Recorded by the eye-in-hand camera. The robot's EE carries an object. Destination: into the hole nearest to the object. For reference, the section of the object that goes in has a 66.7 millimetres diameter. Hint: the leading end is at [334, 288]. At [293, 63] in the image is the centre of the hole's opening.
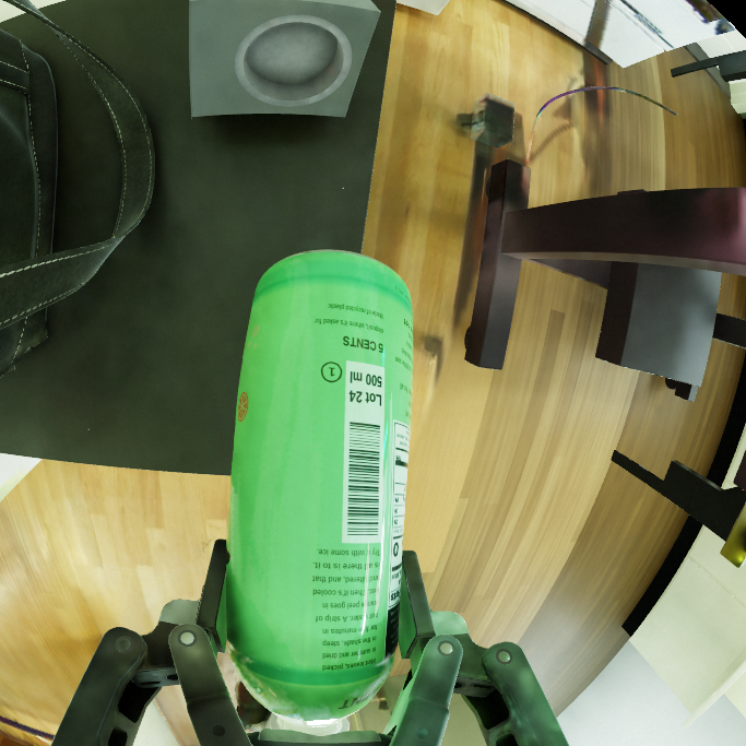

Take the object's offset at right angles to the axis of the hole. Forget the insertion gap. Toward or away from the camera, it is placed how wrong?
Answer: Too far away from the camera
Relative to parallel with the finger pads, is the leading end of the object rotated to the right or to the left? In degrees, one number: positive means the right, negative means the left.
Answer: 0
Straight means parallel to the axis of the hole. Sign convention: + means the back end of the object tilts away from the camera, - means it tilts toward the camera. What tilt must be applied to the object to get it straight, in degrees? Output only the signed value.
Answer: +3
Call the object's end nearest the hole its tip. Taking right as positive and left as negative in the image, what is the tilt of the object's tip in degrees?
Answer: 13°
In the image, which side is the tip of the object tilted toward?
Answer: Right
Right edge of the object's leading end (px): [403, 289]
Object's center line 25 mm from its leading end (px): [330, 340]
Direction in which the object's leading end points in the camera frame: [0.05, -0.97, 0.22]
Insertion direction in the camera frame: [-0.17, -0.97, 0.19]
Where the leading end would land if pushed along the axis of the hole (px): [295, 79]
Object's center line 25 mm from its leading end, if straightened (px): [343, 340]
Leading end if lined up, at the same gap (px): [334, 270]
